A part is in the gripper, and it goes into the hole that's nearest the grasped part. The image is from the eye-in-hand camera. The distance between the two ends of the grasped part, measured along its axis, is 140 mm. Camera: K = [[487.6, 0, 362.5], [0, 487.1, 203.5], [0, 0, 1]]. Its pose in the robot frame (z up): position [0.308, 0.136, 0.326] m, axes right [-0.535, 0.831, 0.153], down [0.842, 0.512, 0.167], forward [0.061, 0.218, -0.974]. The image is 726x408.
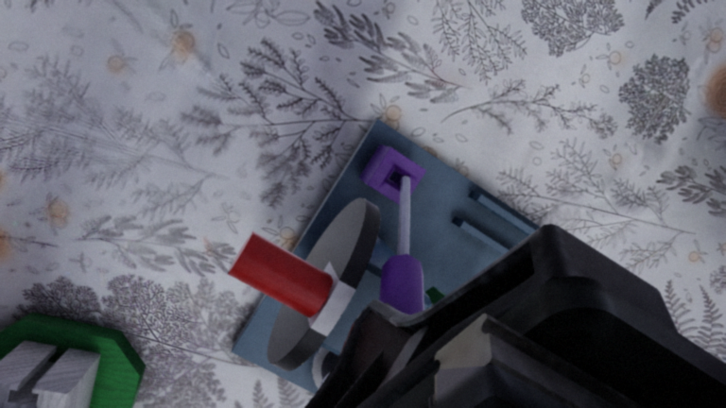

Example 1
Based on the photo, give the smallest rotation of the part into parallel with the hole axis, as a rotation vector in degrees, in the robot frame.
[-1, -24, 0]
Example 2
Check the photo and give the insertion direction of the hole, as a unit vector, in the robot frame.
[0.00, 0.00, -1.00]
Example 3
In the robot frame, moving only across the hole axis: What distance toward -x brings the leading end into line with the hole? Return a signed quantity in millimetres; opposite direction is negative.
-1.8
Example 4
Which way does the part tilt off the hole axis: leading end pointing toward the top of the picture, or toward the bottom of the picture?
up
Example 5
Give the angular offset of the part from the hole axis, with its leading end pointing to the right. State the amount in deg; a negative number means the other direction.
13
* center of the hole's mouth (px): (397, 177)
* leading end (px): (405, 178)
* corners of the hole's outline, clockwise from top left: (394, 164), (410, 174), (399, 190), (384, 180)
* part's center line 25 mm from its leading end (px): (404, 200)
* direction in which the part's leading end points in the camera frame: [0.09, -0.49, 0.87]
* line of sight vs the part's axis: 26°
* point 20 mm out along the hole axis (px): (405, 181)
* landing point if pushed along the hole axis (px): (400, 176)
